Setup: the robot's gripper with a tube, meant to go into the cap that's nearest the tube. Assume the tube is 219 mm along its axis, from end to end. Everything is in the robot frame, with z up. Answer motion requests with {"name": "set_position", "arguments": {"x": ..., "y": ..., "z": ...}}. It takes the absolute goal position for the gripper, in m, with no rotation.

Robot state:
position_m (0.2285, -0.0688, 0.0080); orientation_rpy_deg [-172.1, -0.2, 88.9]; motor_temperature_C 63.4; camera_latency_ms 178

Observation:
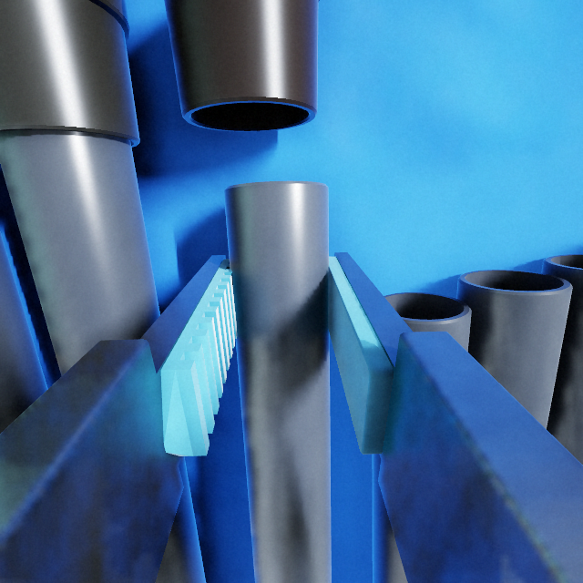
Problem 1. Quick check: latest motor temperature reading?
63.4 C
